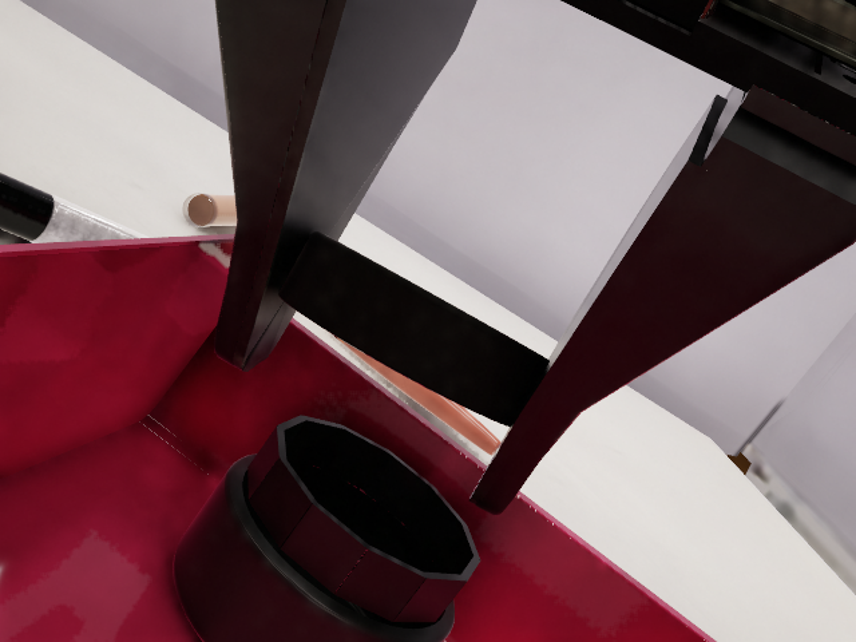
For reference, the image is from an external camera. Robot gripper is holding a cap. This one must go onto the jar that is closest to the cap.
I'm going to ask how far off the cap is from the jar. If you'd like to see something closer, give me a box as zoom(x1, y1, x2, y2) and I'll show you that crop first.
zoom(140, 172, 610, 642)
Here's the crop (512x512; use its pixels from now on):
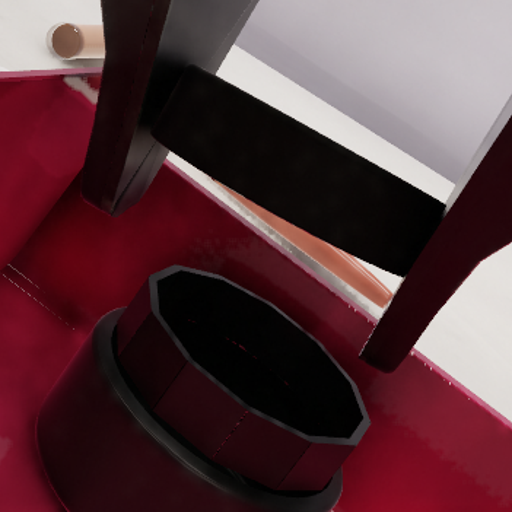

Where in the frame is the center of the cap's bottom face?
x=280, y=206

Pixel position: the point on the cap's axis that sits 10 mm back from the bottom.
x=311, y=151

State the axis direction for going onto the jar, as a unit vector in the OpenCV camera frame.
[-0.57, 0.80, 0.20]

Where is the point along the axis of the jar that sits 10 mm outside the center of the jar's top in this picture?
x=297, y=300

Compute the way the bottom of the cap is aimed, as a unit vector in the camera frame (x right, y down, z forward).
[-0.49, 0.87, 0.02]

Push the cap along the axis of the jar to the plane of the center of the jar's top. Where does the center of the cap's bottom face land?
x=217, y=294

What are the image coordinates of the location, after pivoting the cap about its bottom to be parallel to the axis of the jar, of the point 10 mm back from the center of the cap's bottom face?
x=316, y=156

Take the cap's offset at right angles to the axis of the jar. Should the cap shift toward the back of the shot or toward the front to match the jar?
Toward the front

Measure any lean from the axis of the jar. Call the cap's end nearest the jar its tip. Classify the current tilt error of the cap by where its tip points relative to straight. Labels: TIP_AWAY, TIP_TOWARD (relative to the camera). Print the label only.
TIP_TOWARD

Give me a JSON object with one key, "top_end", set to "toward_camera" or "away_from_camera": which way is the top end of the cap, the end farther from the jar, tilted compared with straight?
{"top_end": "away_from_camera"}

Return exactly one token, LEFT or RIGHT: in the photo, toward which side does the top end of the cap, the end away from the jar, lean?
LEFT

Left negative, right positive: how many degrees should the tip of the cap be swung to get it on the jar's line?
-7°
